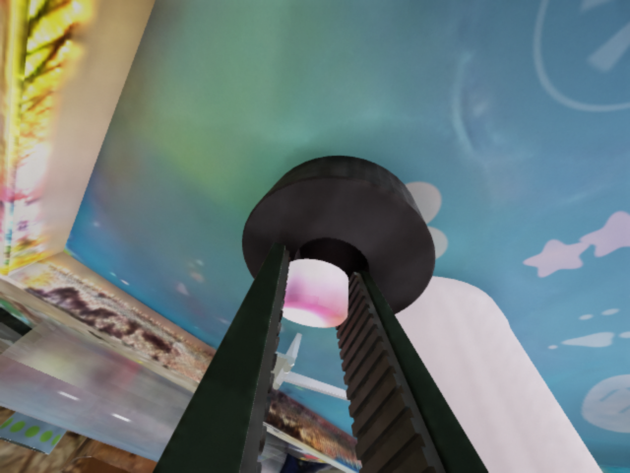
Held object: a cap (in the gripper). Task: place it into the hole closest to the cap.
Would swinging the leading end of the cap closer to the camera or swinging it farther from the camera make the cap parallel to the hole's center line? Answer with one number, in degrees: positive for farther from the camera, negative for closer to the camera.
15
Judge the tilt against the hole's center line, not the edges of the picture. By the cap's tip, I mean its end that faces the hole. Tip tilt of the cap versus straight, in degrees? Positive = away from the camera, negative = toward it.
-15°
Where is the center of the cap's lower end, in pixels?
(315, 277)
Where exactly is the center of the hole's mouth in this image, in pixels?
(331, 268)
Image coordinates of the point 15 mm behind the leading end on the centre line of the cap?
(310, 313)
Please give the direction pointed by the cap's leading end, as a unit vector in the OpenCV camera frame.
[0.14, -0.76, 0.64]
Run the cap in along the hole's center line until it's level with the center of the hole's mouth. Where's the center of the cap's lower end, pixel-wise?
(318, 267)
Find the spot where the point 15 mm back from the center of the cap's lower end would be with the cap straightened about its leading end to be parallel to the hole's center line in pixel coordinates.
(308, 308)
